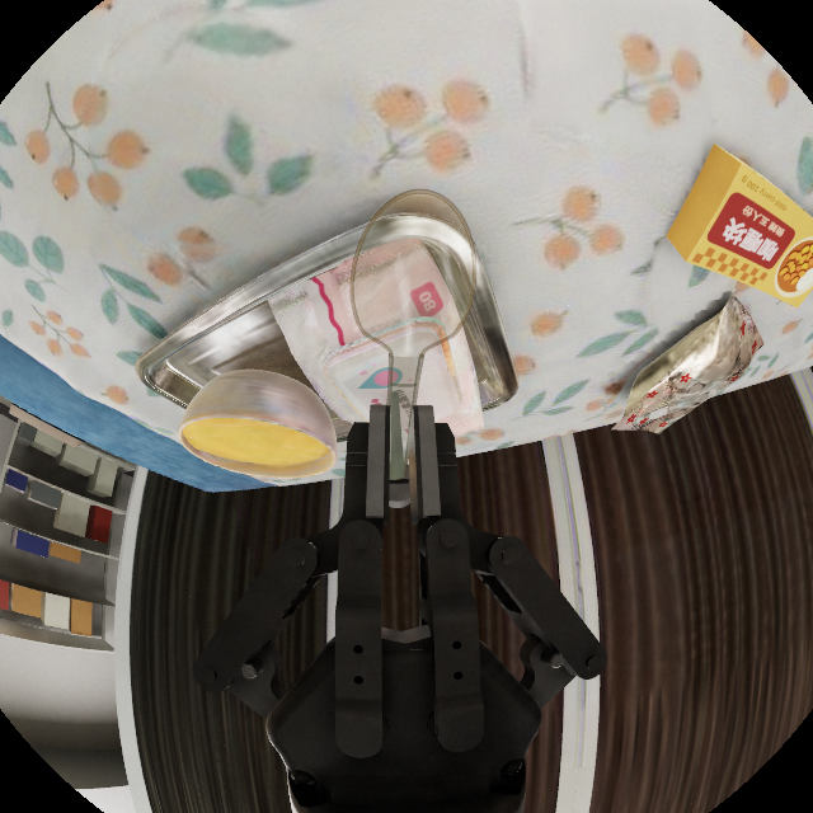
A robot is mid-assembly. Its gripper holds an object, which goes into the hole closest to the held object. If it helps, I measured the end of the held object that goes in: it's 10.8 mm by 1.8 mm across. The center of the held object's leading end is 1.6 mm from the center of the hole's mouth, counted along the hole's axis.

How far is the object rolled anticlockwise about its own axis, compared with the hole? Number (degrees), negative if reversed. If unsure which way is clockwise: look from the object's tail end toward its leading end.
-1
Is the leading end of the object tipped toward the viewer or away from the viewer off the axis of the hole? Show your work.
Leading end at (393, 479)
50 mm back along its center line: (399, 423)
If it were straight, that would be at (397, 437)
The difference has a component of 14.9 px away from the viewer
At about 2.56 px/mm, that's 14.9 / 2.56 = 5.8 mm
Its tail end leans asin(5.8 / 50) = 7° that way, so its leading end points toward the viewer
Answer: Toward
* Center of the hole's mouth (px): (397, 481)
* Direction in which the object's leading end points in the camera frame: [-0.07, 0.58, 0.81]
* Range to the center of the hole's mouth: 17.1 cm
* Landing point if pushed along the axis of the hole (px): (393, 480)
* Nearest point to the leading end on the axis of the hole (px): (398, 480)
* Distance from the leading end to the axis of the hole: 2.1 mm
